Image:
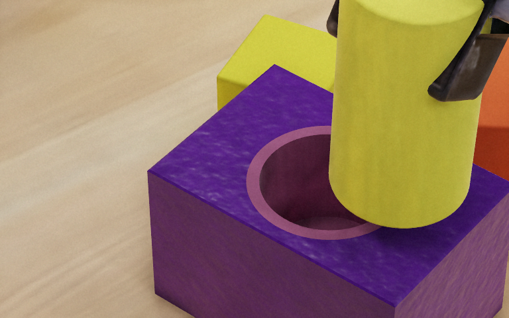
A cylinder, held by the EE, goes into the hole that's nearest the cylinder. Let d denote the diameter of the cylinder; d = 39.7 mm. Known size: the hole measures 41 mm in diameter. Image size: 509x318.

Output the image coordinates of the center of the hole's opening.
[328, 181]

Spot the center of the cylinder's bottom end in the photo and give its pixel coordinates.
[398, 178]

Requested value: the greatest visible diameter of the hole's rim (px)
138

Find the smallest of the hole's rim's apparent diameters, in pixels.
95

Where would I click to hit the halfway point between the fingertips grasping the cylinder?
[398, 69]

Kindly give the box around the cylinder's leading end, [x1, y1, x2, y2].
[329, 129, 469, 230]

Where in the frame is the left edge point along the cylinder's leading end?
[328, 174]

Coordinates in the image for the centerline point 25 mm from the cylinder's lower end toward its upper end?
[405, 114]

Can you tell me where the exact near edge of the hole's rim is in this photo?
[325, 230]

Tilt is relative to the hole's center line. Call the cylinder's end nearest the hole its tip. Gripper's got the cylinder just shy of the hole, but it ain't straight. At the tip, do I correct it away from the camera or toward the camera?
Toward

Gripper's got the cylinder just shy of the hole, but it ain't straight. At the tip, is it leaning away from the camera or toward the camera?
Away

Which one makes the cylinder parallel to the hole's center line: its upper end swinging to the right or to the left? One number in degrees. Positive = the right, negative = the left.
-1.5

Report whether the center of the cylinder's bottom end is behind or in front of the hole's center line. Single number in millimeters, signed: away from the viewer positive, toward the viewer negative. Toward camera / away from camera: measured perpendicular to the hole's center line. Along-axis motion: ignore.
-20

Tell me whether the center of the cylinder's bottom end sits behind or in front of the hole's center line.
in front
